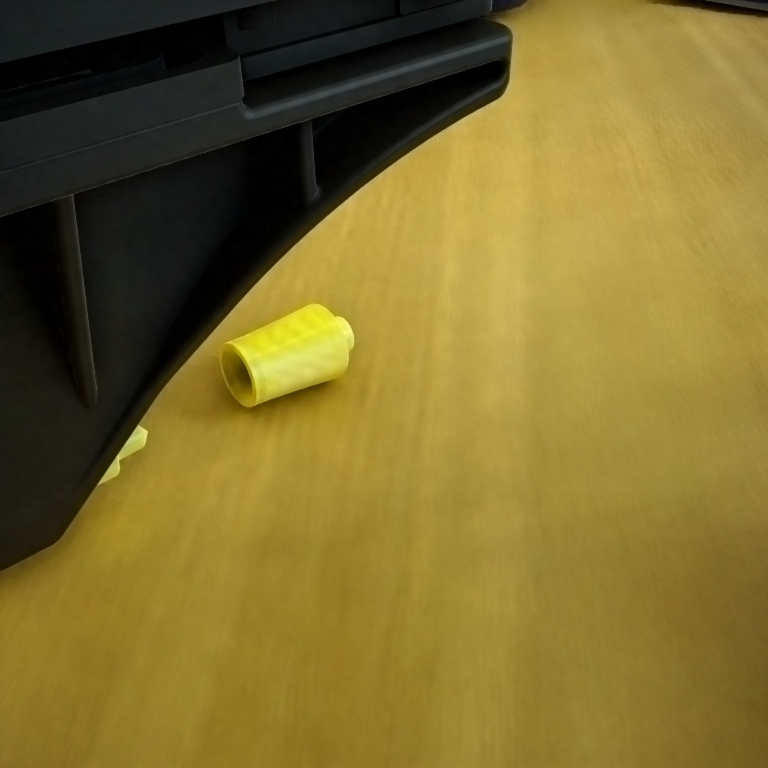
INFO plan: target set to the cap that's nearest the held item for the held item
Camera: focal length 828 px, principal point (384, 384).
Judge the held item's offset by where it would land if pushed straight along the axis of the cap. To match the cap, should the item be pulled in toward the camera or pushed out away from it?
Pushed out
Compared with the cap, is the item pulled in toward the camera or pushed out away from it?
Pulled in
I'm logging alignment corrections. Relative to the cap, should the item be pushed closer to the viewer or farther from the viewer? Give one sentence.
It should be pushed farther from the viewer.
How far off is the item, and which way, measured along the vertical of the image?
4 mm toward the bottom
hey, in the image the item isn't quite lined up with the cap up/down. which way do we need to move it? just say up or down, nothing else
up
